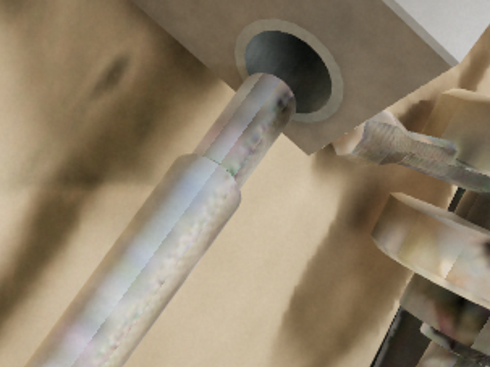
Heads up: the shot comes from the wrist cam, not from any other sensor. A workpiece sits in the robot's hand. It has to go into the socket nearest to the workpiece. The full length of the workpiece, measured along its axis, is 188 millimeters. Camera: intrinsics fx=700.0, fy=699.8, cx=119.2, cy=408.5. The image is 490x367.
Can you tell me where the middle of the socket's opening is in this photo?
(286, 74)
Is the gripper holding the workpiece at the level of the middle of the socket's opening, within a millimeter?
yes
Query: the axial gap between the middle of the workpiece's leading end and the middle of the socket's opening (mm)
0.8
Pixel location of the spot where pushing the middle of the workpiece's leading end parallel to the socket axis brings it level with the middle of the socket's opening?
(272, 94)
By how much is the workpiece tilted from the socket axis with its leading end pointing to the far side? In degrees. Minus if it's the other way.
1.2
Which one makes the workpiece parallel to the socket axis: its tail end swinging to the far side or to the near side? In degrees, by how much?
1.2° to the far side
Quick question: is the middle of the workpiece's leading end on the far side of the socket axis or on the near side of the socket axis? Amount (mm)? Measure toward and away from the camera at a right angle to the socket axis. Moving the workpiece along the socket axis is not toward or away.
7.0 mm to the far side
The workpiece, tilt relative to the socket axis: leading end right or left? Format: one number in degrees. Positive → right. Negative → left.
-1.0
